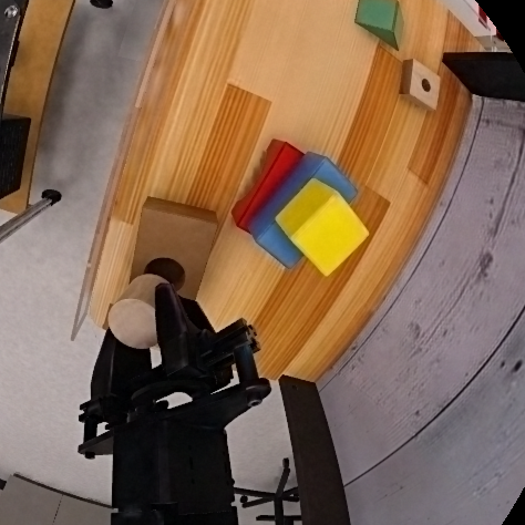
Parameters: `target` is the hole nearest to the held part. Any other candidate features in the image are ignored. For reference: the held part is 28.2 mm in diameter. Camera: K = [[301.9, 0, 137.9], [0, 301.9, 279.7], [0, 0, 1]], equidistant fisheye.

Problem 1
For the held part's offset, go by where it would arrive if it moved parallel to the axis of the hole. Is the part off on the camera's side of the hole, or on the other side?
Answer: the camera's side

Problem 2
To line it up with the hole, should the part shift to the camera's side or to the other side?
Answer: the other side

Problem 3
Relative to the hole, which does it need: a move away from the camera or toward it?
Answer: away

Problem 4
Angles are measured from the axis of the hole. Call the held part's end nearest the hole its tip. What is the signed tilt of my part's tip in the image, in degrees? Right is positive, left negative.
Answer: 9°

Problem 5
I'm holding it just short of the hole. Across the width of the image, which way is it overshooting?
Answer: To the left.

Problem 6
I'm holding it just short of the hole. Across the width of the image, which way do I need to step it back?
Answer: To the right.

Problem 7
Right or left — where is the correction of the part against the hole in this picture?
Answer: Right

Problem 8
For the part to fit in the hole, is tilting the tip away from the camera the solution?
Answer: No

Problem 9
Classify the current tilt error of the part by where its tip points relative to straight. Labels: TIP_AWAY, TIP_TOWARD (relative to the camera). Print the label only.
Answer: TIP_AWAY

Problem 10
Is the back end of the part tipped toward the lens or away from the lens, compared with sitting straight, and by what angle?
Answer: Toward the lens, 4°
